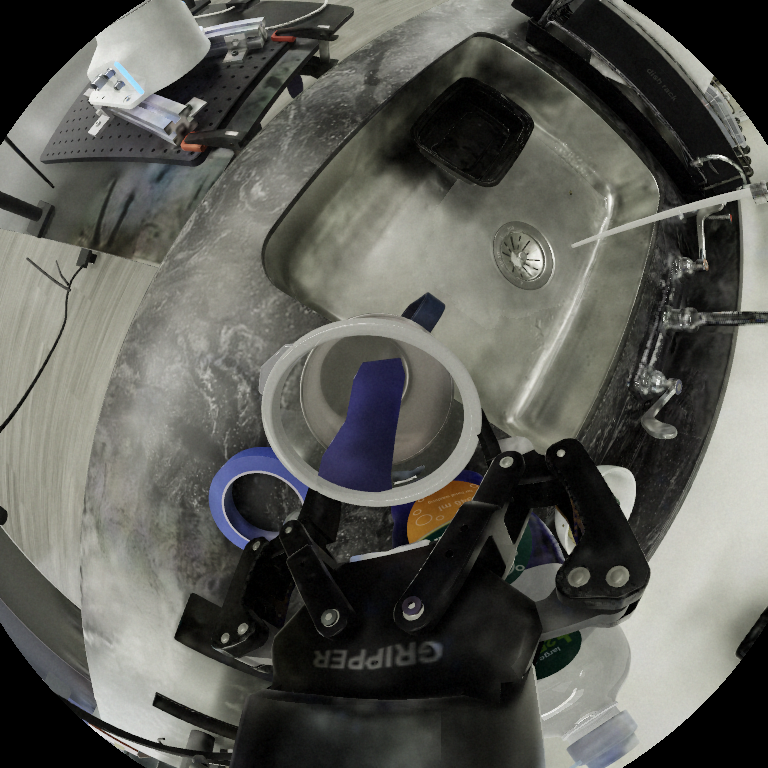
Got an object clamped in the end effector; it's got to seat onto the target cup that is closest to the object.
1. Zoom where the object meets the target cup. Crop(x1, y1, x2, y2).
crop(170, 260, 550, 640)
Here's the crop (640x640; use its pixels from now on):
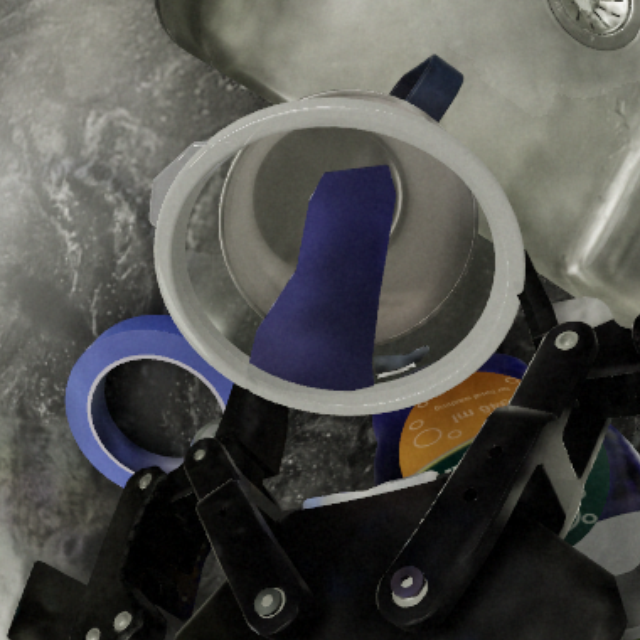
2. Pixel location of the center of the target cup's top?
(352,223)
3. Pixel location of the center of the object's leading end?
(333,282)
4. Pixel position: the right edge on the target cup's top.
(480,221)
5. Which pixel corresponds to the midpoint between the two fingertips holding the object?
(388,310)
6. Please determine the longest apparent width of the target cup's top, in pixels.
265 px
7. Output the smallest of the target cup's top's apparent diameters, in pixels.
258 px
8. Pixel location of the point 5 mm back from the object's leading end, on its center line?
(331,294)
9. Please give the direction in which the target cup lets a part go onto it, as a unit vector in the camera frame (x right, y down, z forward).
[-0.13, -0.11, 0.99]
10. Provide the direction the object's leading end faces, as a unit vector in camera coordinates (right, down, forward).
[0.05, -0.46, 0.89]
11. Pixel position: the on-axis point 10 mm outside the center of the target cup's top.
(355,228)
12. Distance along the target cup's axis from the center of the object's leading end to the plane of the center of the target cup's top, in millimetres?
Hard to tell when looking along the axis: roughly 34 to 52 mm. A look from the side would help.
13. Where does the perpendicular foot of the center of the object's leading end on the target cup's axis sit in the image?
(369,245)
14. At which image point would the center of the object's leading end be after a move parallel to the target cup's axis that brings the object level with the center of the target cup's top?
(323,253)
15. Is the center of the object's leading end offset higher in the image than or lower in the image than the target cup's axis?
lower
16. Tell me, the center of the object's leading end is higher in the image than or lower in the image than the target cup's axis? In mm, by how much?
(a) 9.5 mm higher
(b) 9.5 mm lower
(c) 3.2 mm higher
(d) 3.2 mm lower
b
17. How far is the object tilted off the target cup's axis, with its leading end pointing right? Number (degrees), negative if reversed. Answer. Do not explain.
10
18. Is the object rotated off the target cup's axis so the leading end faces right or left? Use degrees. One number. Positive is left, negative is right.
-10
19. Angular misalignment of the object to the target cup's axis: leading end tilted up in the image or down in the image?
up
